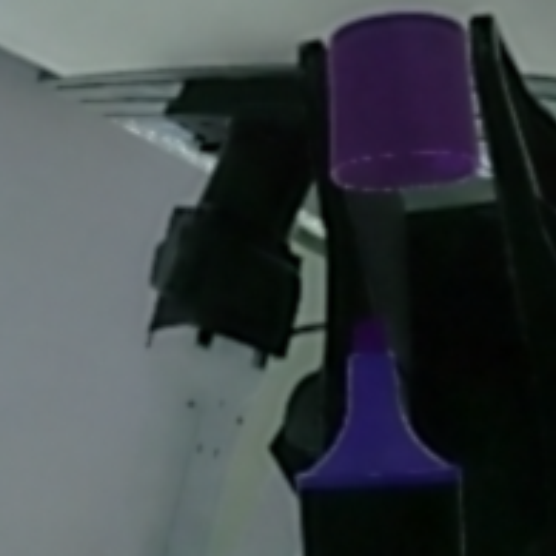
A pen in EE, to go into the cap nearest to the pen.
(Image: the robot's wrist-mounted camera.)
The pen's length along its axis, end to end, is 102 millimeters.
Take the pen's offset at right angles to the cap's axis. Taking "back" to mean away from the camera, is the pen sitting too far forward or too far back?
too far forward
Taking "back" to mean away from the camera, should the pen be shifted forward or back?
back
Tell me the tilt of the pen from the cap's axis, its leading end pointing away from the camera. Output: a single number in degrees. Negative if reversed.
-8.3
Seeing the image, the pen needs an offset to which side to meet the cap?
The right
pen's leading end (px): x=369, y=316
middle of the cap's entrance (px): x=406, y=171
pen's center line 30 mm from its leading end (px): x=379, y=494
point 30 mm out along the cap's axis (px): x=415, y=329
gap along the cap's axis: 28.5 mm
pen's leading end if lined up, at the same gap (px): x=415, y=321
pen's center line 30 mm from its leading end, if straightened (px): x=378, y=495
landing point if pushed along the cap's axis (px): x=362, y=161
